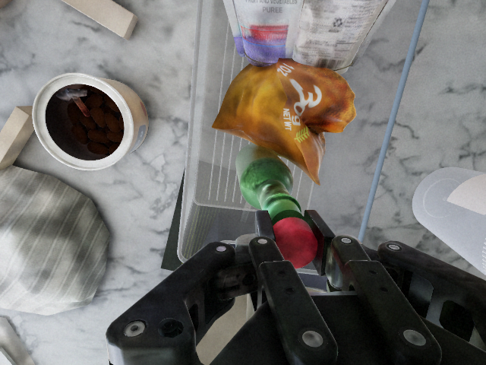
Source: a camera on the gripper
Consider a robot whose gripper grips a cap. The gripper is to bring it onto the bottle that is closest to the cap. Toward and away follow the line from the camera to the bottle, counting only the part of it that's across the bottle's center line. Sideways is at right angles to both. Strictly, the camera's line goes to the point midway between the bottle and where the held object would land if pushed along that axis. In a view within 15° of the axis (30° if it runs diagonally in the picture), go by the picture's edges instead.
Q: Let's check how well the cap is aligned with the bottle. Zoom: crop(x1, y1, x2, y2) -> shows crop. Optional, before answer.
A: crop(240, 180, 340, 280)
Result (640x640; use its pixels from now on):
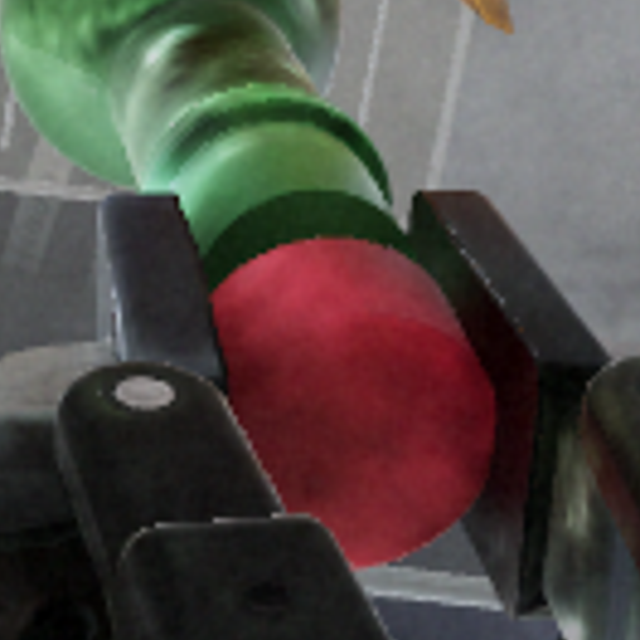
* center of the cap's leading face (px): (318, 360)
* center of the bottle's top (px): (307, 297)
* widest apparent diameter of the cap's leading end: 280 px
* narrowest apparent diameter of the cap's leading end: 235 px
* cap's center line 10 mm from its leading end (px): (345, 426)
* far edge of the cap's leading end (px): (371, 464)
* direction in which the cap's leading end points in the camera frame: [-0.06, -0.35, 0.93]
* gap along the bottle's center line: 0.0100 m
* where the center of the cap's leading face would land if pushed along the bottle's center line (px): (294, 309)
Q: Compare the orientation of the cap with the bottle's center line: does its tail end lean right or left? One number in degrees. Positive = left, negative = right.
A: 2
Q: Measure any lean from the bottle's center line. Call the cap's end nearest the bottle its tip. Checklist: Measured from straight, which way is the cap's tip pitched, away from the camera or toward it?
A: The tip is pitched 4° toward the camera.
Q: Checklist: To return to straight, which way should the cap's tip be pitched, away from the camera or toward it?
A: The tip should be pitched 4° away from the camera.
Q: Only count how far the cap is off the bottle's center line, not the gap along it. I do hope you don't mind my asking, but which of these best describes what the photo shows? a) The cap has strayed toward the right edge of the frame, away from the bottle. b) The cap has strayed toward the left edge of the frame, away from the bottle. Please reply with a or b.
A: b
